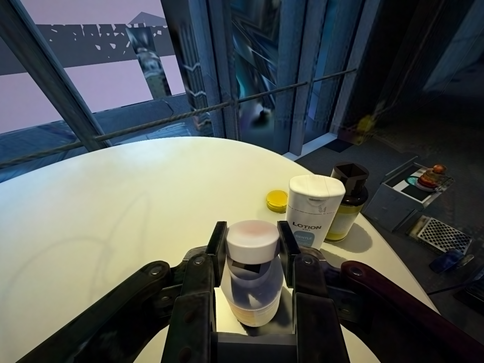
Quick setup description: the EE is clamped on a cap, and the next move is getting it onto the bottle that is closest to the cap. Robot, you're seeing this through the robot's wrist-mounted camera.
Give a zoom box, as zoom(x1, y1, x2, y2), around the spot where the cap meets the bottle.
zoom(180, 190, 300, 310)
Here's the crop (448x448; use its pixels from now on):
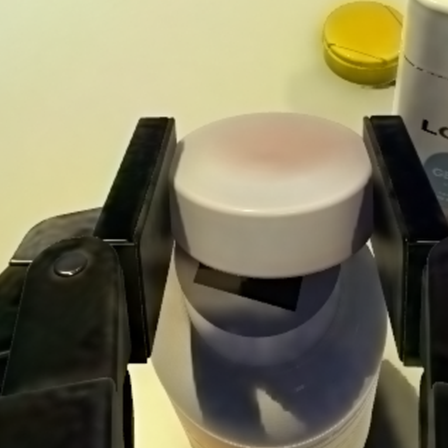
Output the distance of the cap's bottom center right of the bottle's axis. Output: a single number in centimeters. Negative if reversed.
0.37
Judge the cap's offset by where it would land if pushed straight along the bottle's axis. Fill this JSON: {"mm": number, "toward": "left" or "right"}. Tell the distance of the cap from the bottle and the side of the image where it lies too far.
{"mm": 3.7, "toward": "right"}
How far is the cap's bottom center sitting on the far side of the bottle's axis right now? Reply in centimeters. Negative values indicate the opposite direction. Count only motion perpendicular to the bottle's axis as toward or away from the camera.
0.01
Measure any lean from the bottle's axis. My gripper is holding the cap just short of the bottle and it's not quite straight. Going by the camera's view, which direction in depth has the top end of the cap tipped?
Away from the camera
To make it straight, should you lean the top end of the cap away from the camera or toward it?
toward
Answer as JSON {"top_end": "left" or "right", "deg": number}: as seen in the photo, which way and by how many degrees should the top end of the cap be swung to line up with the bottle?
{"top_end": "left", "deg": 3}
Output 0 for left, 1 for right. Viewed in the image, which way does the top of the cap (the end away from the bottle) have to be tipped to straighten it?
0
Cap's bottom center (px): [271, 211]
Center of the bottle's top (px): [257, 245]
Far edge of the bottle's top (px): [249, 171]
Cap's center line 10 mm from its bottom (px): [269, 163]
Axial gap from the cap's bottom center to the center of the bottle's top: 1.30 cm
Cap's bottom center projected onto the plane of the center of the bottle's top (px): [274, 243]
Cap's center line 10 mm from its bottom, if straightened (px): [269, 183]
